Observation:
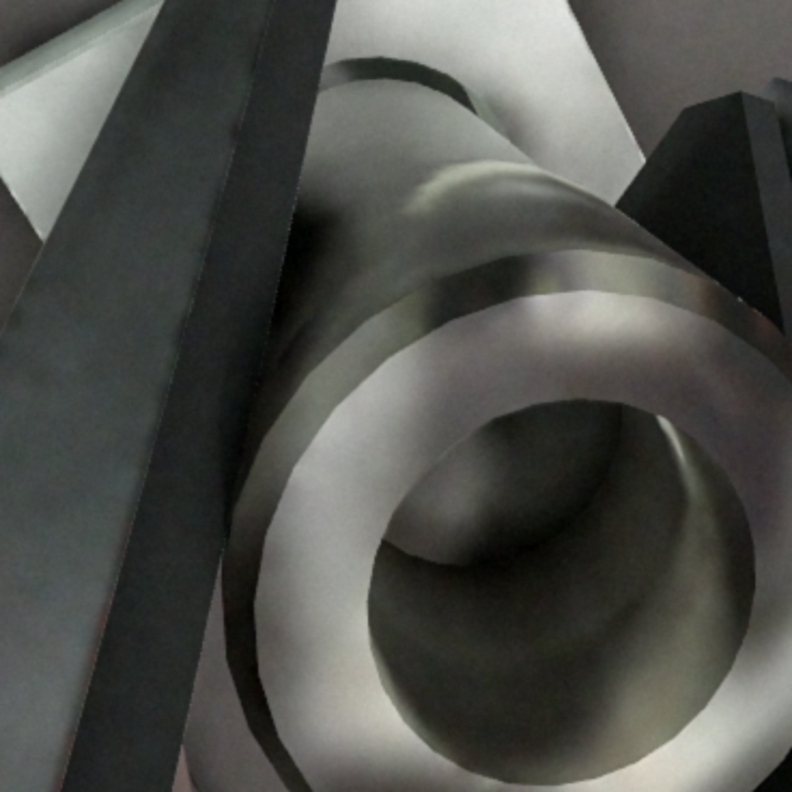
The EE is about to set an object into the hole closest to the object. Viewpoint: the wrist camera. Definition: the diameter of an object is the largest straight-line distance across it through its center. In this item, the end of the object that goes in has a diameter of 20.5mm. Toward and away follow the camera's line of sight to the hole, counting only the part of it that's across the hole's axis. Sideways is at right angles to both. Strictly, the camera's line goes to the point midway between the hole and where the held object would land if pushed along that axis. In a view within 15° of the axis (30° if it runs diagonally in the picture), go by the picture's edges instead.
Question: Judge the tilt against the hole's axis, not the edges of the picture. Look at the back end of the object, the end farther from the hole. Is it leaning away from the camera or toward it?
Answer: Toward it
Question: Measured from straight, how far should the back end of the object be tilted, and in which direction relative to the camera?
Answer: 4°, away from the camera
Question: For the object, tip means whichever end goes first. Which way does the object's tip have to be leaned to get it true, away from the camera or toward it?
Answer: Toward
